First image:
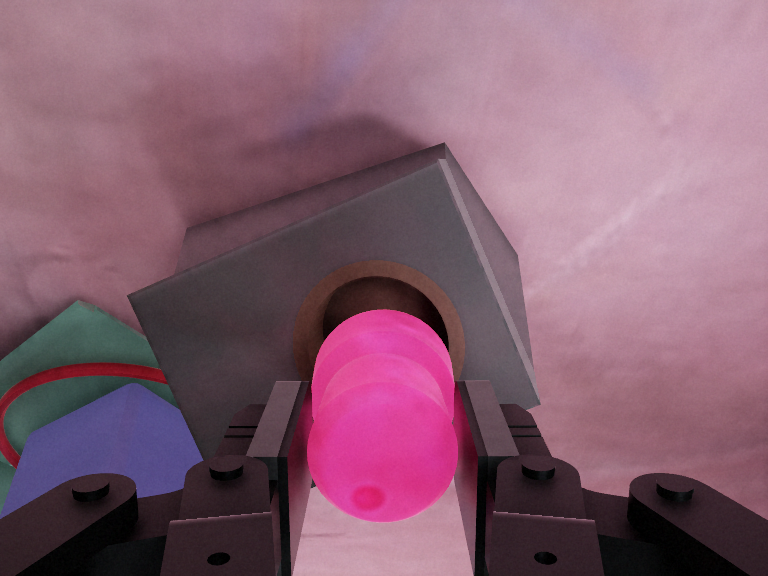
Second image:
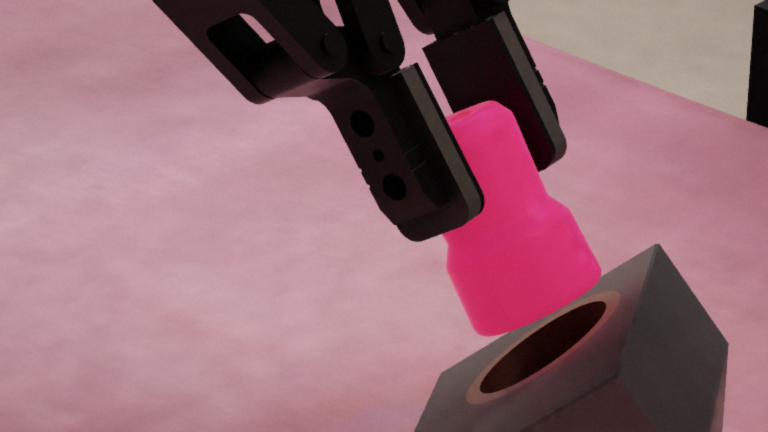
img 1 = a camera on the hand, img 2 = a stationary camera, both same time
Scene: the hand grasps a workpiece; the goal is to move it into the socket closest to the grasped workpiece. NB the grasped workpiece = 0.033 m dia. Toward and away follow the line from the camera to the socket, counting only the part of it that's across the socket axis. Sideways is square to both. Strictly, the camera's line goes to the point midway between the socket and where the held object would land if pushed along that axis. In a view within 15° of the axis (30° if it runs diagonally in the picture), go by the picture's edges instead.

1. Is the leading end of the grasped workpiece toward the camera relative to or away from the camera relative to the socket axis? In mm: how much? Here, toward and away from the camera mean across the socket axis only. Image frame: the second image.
Toward, 1.0 mm

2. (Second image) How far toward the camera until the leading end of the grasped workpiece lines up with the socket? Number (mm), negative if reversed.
-1.0

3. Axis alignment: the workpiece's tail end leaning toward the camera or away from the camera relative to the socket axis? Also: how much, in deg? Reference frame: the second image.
Away, 3 degrees

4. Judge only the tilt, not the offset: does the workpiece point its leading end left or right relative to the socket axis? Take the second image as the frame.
Left

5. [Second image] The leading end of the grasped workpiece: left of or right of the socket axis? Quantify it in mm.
Right, 5.1 mm
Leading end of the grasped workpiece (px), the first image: [383, 373]
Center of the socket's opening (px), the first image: [377, 346]
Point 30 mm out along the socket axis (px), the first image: [357, 379]
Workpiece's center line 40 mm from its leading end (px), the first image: [382, 445]
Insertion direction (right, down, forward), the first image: [0.14, -0.16, 0.98]
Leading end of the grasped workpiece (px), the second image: [541, 307]
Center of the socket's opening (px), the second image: [542, 346]
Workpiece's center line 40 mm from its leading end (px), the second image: [465, 154]
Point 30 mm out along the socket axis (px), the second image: [470, 244]
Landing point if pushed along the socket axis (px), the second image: [561, 335]
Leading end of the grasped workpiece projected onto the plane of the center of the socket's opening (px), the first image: [387, 364]

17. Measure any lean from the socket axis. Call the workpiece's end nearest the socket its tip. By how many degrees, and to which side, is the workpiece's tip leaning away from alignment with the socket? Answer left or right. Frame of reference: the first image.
9 degrees, left

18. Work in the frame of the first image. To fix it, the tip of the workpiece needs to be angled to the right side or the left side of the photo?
It needs to be angled to the right side.

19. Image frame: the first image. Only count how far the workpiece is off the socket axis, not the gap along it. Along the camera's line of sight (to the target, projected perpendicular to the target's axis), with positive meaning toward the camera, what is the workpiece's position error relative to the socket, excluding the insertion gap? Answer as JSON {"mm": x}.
{"mm": -2.7}

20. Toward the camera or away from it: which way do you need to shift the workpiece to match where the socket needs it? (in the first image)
Toward
